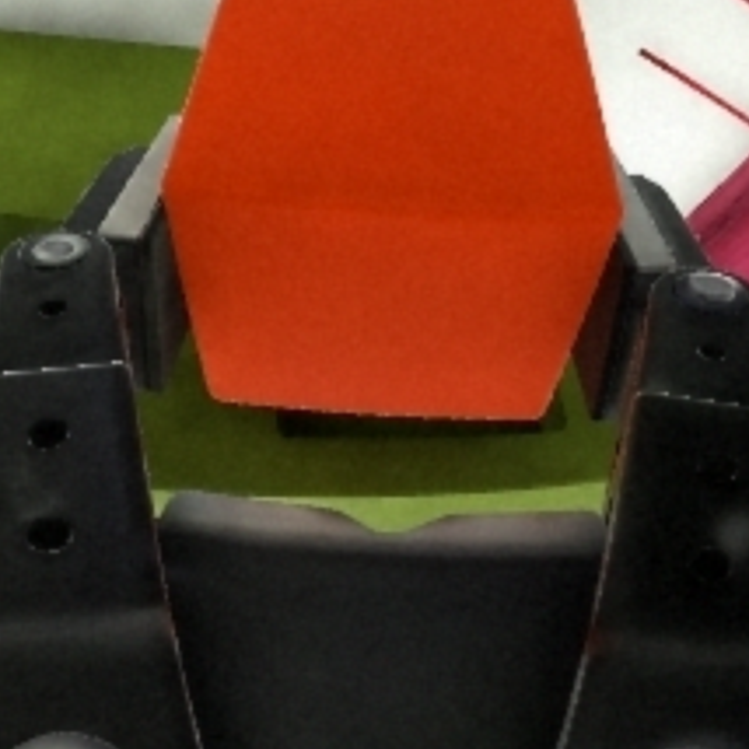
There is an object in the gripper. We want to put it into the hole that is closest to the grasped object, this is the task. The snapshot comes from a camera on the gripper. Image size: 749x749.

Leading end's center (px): (382, 285)
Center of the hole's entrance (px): (412, 317)
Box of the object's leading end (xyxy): [207, 165, 544, 422]
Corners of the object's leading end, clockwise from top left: (254, 165), (521, 181), (544, 422), (207, 404)
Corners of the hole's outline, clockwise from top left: (276, 208), (517, 216), (569, 430), (276, 438)
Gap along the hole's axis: 19.4 mm
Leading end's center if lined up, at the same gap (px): (432, 256)
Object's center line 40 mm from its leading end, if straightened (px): (427, 110)
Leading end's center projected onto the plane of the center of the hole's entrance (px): (366, 345)

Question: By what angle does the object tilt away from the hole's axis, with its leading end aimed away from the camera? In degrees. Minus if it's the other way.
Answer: 1.8

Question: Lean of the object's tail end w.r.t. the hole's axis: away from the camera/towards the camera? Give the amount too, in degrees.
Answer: Towards, 1.8 deg

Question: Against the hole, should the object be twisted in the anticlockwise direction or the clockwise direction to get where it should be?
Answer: anticlockwise

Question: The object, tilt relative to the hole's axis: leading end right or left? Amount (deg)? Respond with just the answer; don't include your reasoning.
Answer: Right, 5.7 deg

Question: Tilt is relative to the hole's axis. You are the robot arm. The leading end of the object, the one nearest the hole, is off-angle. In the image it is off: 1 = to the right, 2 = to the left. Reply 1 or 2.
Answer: 1

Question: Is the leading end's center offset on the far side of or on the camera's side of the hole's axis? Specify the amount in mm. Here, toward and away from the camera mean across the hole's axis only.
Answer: Camera's side, 8.8 mm

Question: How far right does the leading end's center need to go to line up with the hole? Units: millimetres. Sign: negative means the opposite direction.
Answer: 6.6

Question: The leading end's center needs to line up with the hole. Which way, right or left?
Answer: Right
